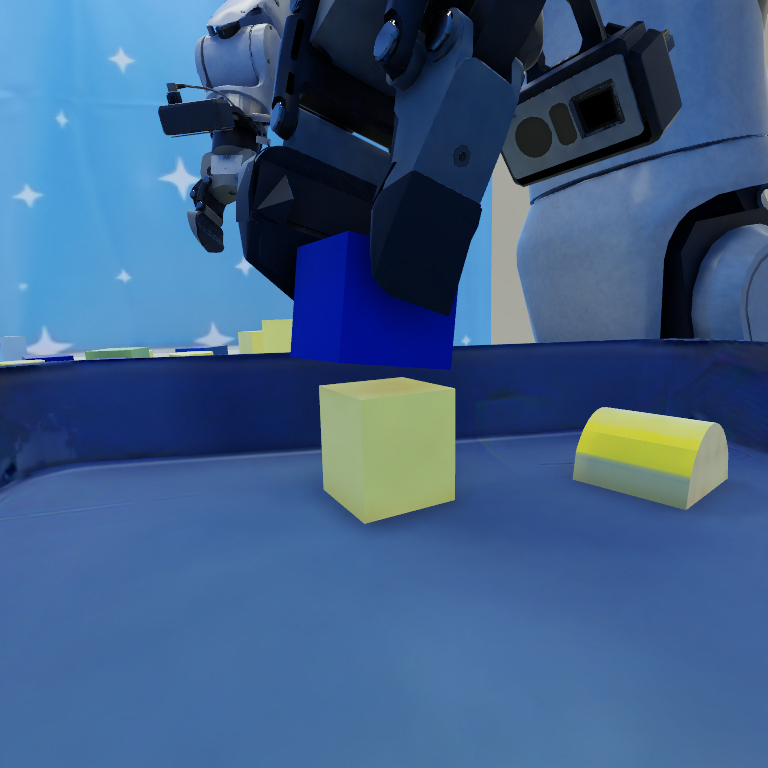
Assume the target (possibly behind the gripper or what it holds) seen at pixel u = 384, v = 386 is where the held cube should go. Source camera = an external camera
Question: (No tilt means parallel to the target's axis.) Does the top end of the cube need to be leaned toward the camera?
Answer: Yes
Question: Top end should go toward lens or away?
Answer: toward
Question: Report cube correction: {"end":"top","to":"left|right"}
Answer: {"end":"top","to":"left"}
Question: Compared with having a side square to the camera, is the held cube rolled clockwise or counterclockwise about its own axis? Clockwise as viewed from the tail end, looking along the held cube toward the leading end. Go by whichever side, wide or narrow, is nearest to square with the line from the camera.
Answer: Counterclockwise
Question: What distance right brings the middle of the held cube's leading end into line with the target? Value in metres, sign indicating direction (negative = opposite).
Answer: +0.0037
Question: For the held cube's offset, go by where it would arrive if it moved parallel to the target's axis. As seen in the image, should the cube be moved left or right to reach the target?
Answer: Right
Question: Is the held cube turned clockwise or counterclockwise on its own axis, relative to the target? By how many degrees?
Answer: Counterclockwise, 6°
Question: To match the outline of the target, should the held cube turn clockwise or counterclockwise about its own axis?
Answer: Clockwise
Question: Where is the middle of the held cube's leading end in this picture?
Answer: (370, 363)
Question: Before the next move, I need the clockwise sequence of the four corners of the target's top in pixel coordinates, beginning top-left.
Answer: (317, 385), (402, 377), (456, 387), (360, 399)
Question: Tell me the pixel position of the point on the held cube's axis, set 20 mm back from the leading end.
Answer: (375, 290)
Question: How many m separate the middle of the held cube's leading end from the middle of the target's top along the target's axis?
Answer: 0.0066 m
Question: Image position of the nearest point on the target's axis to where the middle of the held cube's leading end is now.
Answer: (383, 363)
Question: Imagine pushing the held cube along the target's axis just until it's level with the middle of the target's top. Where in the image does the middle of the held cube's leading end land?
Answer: (370, 387)
